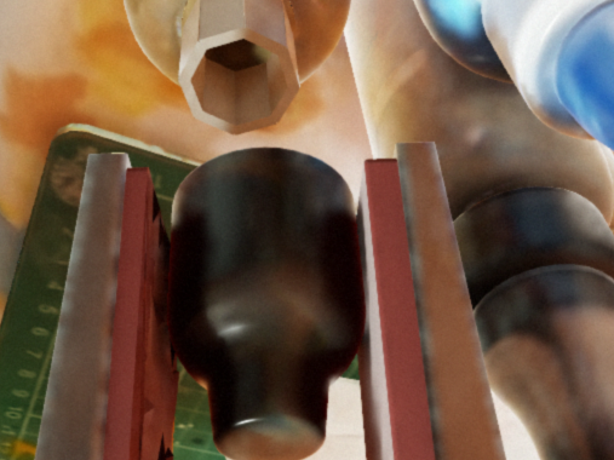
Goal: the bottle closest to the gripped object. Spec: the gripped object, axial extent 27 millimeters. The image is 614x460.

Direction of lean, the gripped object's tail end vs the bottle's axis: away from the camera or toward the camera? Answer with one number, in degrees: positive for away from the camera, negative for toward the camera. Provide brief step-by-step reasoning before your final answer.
If it were straight, the gripped object would be seen about 38° from end-on
It's seen about 48° from end-on
Its tail end leans 48 - 38 = 10° away from the camera, so its leading end points toward the camera
Answer: 10
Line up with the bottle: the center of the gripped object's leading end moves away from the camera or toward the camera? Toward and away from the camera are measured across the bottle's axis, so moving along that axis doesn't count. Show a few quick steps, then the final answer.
Leading end at x=263, y=210, bottle at x=239, y=83
Gap along the axis ≈ 20.8 mm
Pushed straight on, it lands at x=258, y=108
Its miss has a component of 25.1 px away from the camera
Scale that way ≈ 7.05 px/mm
Offset = 25.1 / 7.05 = 3.6 mm
Answer: toward
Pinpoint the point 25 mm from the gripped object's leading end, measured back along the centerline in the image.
x=270, y=423
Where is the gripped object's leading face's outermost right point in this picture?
x=354, y=208
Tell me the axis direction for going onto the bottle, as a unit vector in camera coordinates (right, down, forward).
[-0.03, -0.66, 0.75]
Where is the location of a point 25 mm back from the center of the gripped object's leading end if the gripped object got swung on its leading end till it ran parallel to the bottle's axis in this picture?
x=272, y=395
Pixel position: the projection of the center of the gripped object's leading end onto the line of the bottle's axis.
x=241, y=184
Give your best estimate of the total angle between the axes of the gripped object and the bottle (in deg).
10°
